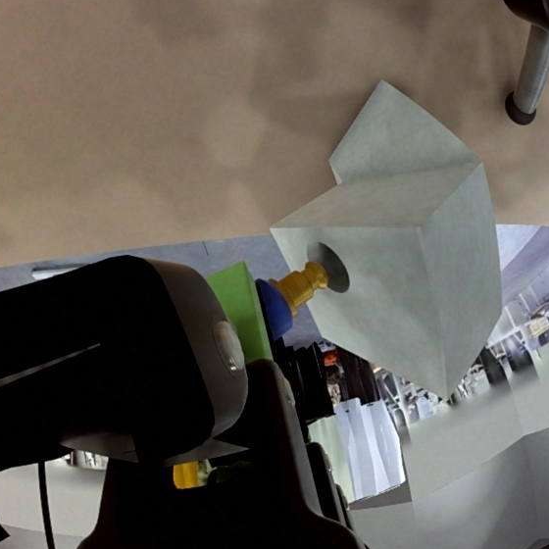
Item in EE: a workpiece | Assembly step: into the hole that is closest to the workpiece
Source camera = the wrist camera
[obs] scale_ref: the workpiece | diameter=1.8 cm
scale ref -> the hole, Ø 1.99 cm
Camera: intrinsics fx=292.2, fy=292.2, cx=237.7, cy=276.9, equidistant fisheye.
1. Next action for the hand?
Tilt the workpiece's tail end 2 degrees down in the image, pivoting on its leading end. Shift the workpiece 2.1 mm away from the camera. Then guide it straight in.

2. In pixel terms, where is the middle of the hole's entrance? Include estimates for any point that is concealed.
[327, 267]

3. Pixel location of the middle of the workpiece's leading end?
[320, 272]

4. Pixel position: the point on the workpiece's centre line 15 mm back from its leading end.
[283, 298]

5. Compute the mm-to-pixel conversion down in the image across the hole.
3.1

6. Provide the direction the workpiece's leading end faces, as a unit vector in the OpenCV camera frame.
[0.83, -0.52, 0.21]

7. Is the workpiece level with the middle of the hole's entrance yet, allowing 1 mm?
no

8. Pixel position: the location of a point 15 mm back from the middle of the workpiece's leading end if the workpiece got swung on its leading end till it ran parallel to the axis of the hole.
[284, 299]

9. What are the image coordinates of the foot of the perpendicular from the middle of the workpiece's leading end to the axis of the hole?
[318, 274]

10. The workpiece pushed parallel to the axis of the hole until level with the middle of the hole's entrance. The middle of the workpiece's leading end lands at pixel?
[329, 265]

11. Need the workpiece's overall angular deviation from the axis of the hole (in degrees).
2
